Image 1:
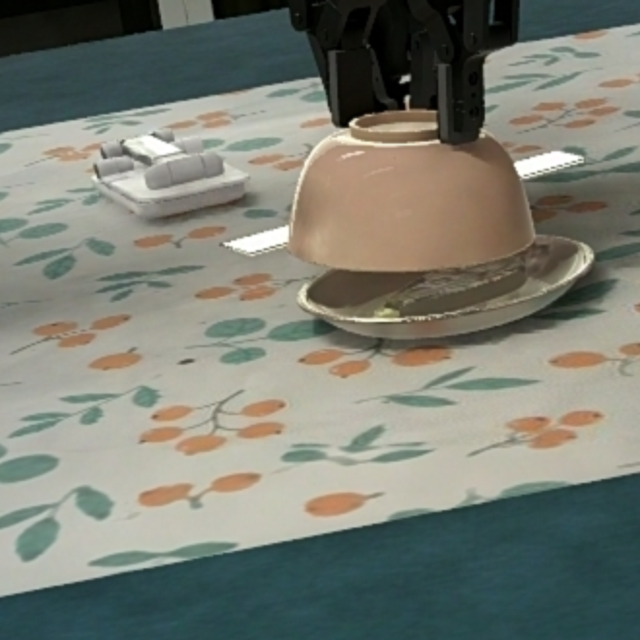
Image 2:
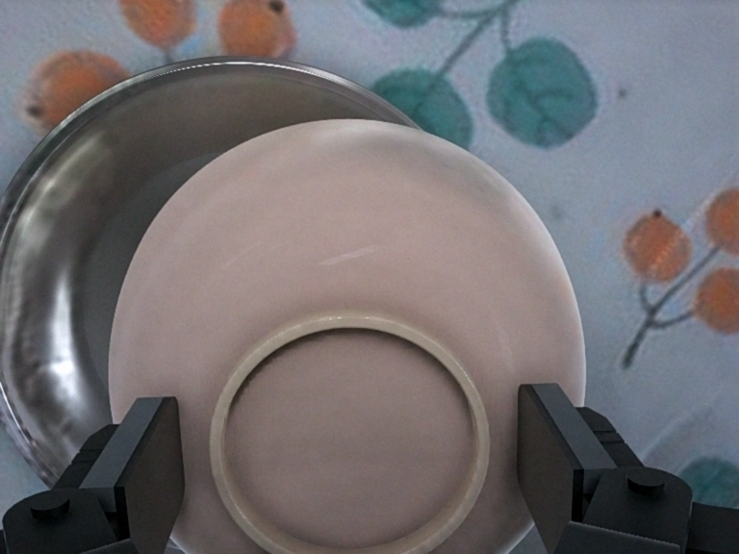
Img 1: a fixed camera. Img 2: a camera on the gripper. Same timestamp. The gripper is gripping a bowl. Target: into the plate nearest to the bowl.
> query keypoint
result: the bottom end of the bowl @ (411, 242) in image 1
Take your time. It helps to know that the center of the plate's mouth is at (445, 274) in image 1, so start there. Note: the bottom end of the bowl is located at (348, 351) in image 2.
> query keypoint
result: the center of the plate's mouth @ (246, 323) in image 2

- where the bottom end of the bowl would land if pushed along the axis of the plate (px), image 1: (414, 266)
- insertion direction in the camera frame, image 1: [0.14, 0.94, 0.32]
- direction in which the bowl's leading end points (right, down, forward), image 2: [-0.03, -0.22, 0.97]
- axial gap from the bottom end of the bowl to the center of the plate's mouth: 12.0 mm
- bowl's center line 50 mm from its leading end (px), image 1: (406, 139)
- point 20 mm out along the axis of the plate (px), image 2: (240, 339)
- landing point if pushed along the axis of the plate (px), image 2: (346, 341)
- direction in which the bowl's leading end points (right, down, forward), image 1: [0.04, 0.95, 0.31]
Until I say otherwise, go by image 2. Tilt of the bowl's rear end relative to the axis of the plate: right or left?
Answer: left
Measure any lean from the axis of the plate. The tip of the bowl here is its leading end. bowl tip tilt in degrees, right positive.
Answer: 3
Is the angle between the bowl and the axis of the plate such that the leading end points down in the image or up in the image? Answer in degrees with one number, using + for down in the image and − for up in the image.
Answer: -5
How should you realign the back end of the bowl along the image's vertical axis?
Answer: Tilt it up
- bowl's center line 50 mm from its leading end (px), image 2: (349, 431)
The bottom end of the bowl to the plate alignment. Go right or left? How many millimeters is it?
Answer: left, 27.3 mm
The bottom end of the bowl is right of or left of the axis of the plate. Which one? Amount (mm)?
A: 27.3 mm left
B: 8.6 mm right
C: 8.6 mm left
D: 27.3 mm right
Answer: D
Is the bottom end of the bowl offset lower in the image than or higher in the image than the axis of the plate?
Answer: lower
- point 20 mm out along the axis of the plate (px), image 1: (439, 234)
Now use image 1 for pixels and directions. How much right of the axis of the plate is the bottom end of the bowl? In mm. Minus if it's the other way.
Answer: -13.9
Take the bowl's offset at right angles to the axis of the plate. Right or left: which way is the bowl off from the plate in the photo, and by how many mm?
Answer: Left, 13.9 mm
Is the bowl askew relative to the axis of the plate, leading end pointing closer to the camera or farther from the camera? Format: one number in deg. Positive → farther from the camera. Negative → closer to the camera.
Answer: -1
